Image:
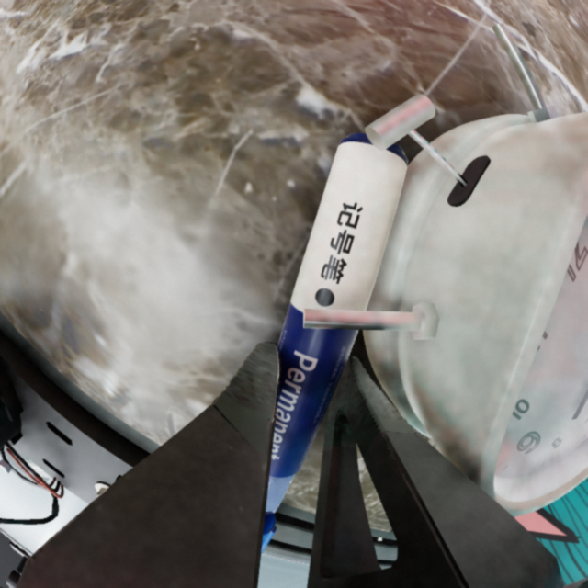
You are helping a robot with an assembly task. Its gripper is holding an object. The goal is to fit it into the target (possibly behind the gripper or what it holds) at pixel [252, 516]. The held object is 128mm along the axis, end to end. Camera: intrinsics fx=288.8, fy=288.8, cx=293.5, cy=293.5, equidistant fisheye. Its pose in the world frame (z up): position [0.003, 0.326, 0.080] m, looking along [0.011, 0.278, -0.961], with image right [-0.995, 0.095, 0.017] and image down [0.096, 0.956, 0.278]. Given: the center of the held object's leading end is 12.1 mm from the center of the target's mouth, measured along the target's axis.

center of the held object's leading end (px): (259, 497)
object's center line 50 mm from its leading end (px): (292, 409)
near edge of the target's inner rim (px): (244, 532)
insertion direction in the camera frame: [-0.29, 0.93, 0.22]
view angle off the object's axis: 35.4°
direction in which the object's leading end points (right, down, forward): [-0.27, 0.93, 0.24]
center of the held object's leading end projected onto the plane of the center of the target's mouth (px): (253, 511)
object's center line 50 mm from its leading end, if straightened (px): (296, 408)

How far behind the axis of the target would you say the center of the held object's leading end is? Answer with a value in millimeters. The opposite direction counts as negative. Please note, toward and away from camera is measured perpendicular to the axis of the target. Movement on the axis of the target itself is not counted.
2.4

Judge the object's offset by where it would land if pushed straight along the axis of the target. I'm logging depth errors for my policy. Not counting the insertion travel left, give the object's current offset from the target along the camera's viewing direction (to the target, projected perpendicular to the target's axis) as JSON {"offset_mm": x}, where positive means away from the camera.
{"offset_mm": 2.4}

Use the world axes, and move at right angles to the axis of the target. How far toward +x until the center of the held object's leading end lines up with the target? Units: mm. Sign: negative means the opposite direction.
0.1

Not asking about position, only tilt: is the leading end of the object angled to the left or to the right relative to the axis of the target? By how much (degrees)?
right, 1.0°

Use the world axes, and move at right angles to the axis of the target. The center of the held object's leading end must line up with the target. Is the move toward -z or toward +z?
+z

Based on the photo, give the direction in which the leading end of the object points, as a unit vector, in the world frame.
[0.36, 0.93, 0.02]

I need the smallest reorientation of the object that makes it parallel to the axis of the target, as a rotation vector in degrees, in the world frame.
[1, 0, -1]

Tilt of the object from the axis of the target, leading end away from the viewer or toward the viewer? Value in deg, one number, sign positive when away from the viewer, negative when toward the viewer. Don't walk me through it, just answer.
1.4

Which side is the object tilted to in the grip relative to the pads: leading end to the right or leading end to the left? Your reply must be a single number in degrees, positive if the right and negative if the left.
-0.2

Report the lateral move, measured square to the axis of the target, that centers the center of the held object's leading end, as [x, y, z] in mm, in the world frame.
[0.1, -0.2, 2.4]
